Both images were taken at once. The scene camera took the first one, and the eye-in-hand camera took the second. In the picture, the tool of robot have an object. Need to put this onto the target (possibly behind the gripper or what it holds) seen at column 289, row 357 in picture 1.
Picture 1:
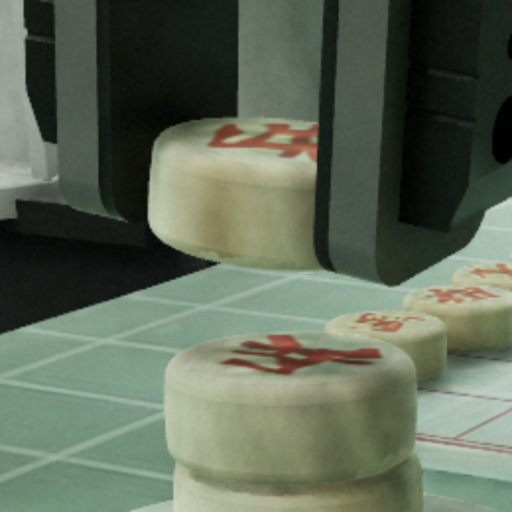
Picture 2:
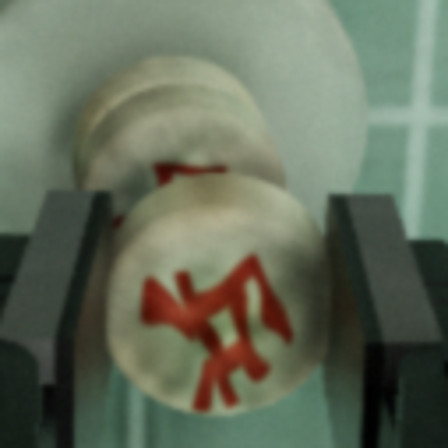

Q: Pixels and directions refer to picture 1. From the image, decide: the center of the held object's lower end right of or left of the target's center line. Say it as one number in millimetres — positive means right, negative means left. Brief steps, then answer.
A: Leading end at [272, 240], target at [289, 357]
Gap along the axis ≈ 11.3 mm
Pushed straight on, it lands at [275, 350]
Its miss has a component of 14.5 px left
Scale that way ≈ 9.99 px/mm
Offset = 14.5 / 9.99 = 1.5 mm
=> -1.5
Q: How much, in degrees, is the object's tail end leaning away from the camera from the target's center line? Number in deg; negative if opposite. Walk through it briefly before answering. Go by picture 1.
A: If it were straight, the object would be seen about 79° from end-on
It's seen about 75° from end-on
Its tail end leans 79 - 75 = 4° closer to the camera, so its leading end points farther from the camera
=> -4
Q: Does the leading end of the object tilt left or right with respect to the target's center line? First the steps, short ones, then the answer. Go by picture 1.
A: Leading end at [272, 240]
10 mm back along its center line: [281, 141]
If it were straight, that would be at [270, 140]
The difference has a component of 10.3 px right
At about 10.19 px/mm, that's 10.3 / 10.19 = 1.0 mm
Its tail end leans asin(1.0 / 10) = 6° that way, so its leading end points left
=> Left
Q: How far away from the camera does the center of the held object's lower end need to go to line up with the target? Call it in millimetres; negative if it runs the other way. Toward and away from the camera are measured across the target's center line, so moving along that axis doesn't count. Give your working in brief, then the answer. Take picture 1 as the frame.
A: Picture 1: leading end at [272, 240], target at [289, 357]
Picture 2: leading end at [218, 269], target at [185, 210]
Let g be the gap along the axis, d the offset away from picture 1's camera, and s the offset to the right in picture 1
s ≈ -1.4 mm
In picture 1 it looks 11.6 mm out along the axis: 0.97 g + 0.24 d = 11.6
In picture 2 it looks 7.1 mm out along the axis: 0.47 g + 0.81 d + 0.33 s = 7.1
Solving: g = 11.3 mm, d = 2.8 mm
=> -2.8
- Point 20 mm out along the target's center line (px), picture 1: [285, 157]
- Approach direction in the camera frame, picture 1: [0.03, 0.96, 0.26]
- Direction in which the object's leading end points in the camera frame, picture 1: [-0.07, 0.94, 0.32]
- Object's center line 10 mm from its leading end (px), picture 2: [218, 319]
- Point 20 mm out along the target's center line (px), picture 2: [202, 300]
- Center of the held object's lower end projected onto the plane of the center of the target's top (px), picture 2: [208, 220]
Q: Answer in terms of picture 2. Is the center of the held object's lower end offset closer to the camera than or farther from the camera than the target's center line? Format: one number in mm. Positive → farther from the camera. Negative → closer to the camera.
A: +2.0
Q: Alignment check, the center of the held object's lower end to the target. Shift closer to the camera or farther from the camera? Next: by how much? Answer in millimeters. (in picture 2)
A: Closer, 2.0 mm
